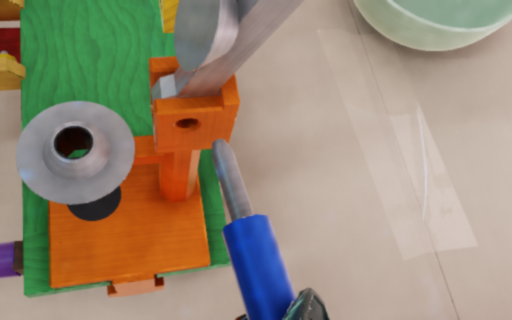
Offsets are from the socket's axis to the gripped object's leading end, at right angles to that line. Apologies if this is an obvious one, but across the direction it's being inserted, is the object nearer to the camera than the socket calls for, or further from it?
nearer
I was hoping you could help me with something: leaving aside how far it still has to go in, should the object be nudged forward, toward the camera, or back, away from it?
back
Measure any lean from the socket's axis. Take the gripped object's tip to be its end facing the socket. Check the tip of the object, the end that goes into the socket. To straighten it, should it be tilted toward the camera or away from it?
Toward the camera
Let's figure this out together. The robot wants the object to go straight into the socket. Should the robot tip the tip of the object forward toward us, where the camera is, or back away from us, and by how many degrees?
Forward toward us, 2 degrees.
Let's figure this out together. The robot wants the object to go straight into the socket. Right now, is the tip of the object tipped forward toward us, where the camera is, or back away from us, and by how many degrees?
Back away from us, 2 degrees.
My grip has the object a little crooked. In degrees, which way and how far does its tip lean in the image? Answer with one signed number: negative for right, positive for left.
7°
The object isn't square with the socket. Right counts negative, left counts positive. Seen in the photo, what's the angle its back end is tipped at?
-7°
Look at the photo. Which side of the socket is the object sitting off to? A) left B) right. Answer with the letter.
B
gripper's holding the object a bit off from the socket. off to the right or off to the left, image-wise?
to the right
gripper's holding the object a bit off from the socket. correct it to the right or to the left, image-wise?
to the left
